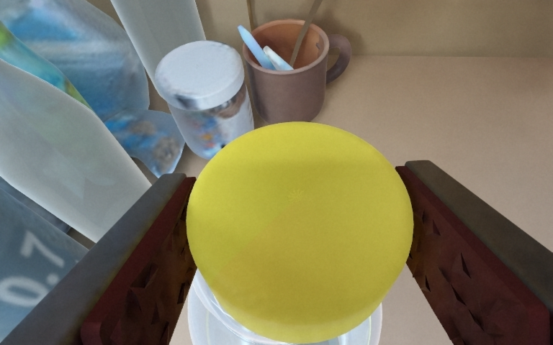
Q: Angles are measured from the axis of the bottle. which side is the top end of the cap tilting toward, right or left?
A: right
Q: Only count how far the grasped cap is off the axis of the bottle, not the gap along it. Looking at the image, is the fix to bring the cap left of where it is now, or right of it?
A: The fix is to bring it left.
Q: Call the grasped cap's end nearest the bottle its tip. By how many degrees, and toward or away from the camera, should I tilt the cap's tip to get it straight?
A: 3 degrees, away from the camera.
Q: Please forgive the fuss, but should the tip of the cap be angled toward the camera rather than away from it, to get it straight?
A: No
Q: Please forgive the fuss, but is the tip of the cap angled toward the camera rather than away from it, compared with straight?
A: Yes
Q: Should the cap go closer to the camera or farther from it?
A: Farther
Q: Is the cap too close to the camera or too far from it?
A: Too close
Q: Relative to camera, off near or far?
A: Near
